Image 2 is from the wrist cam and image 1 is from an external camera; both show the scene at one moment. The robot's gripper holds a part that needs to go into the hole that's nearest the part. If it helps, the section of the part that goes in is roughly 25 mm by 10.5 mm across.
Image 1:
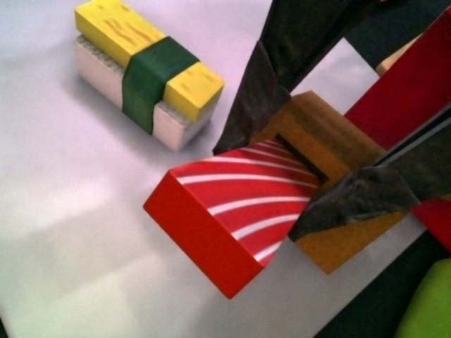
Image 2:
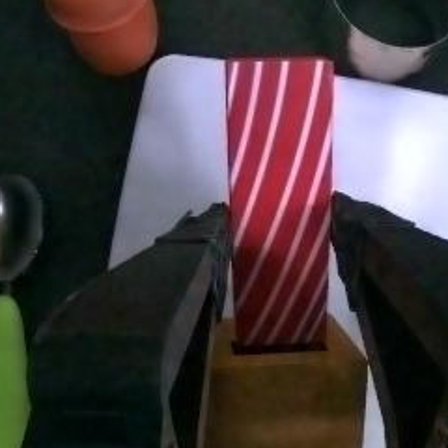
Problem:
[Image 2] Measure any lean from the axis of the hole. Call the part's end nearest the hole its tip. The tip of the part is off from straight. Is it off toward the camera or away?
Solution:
away
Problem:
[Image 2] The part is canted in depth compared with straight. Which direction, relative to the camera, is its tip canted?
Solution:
Away from the camera
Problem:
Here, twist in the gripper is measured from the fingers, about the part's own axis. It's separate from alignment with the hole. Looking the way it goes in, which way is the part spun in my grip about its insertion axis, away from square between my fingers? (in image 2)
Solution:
Counterclockwise
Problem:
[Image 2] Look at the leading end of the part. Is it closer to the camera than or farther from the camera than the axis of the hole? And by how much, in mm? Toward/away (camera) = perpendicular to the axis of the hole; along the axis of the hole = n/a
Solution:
0.9 mm farther
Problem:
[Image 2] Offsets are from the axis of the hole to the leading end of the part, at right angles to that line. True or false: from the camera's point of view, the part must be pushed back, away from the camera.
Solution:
False
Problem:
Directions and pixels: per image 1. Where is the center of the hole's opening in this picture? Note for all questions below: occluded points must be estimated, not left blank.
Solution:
[294, 165]
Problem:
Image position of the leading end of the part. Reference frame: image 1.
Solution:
[289, 168]
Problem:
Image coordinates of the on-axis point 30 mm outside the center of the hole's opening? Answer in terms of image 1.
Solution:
[259, 191]
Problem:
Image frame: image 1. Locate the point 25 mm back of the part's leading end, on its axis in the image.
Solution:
[272, 180]
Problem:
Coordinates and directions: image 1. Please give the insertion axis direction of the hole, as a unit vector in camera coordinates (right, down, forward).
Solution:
[0.54, -0.29, 0.79]
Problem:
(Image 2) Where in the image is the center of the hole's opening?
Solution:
[278, 345]
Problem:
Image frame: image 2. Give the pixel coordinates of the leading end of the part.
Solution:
[279, 335]
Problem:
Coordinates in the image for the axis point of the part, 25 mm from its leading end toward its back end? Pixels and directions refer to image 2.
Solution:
[279, 255]
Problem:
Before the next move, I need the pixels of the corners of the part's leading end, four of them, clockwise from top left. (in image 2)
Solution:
[234, 328], [319, 323], [326, 342], [236, 349]
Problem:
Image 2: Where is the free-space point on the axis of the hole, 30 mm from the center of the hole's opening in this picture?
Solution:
[278, 241]
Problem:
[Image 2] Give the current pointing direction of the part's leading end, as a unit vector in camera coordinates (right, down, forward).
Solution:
[0.01, 0.90, 0.43]
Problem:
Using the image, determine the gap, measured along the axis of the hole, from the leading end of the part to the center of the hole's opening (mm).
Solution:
2.7
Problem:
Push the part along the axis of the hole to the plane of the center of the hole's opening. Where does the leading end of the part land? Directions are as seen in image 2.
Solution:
[279, 344]
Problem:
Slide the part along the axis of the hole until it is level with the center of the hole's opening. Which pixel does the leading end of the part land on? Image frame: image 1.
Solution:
[292, 166]
